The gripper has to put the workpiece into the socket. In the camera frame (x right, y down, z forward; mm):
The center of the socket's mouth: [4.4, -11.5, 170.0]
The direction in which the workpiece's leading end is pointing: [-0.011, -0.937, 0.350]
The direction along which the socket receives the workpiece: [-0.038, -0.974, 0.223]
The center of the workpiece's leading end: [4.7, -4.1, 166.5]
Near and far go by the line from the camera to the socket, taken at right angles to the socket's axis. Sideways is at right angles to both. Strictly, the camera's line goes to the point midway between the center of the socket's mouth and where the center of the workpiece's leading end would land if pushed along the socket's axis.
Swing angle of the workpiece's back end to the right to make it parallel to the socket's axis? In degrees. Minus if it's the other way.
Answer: 1

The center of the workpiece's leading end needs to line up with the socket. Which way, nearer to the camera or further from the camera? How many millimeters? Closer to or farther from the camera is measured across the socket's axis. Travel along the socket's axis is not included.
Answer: 1.8 mm further

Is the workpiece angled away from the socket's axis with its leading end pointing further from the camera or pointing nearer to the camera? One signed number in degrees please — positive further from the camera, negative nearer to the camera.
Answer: 8
